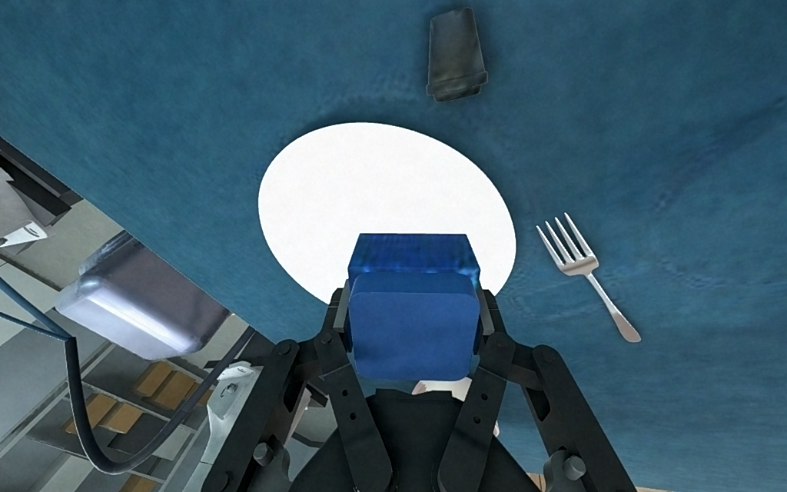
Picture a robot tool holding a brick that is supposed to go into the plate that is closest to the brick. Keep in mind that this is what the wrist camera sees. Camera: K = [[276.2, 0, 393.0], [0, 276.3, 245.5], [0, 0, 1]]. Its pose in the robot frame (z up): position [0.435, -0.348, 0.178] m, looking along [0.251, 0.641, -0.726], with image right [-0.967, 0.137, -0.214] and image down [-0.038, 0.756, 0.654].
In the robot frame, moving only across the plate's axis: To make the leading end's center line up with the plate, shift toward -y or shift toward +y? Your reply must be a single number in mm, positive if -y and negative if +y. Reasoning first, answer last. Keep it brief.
Move to the right ≈ -28.6 mm, along [-0.94, 0.34, 0.00]
Move away from the viewer ≈ 26.0 mm, along [0.34, 0.94, 0.00]
y: -28.6 × 0.34 + 26.0 × 0.94 = 14.7 mm
Answer: -14.7
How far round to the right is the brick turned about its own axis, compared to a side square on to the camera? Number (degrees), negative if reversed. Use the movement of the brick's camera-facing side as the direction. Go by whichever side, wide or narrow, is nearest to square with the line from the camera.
2
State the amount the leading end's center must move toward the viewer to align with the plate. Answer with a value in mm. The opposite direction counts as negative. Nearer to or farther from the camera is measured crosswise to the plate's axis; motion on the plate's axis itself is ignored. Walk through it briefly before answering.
Leading end at (411, 277), plate at (378, 253)
Gap along the axis ≈ 37.0 mm
Pushed straight in, it lands at (419, 241)
Its miss has a component of 23.8 px toward the viewer
Scale that way ≈ 0.91 px/mm
Offset = 23.8 / 0.91 = 26.2 mm
Answer: -26.2
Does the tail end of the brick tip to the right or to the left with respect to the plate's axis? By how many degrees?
Right, 6 degrees
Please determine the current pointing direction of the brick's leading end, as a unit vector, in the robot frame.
[0.19, 0.20, -0.96]
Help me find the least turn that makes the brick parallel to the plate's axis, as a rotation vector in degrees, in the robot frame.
[-12, 11, 0]
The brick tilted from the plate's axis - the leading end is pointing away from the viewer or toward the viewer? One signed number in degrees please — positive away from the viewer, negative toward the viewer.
15
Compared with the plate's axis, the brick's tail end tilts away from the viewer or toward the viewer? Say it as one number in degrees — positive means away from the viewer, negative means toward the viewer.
-15
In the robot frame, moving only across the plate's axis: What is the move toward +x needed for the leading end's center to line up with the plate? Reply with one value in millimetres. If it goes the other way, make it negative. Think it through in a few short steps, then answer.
Move to the right ≈ -28.6 mm, along [-0.94, 0.34, 0.00]
Move away from the viewer ≈ 26.0 mm, along [0.34, 0.94, 0.00]
x: -28.6 × -0.94 + 26.0 × 0.34 = 35.7 mm
Answer: 35.7
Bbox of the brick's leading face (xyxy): [358, 232, 467, 315]
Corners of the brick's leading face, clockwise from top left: (358, 232), (467, 233), (456, 315), (365, 313)
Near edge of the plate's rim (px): (406, 134)
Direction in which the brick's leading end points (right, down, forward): [0.05, -0.48, 0.87]
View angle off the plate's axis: 46 degrees
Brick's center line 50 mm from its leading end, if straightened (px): (395, 346)
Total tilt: 16 degrees
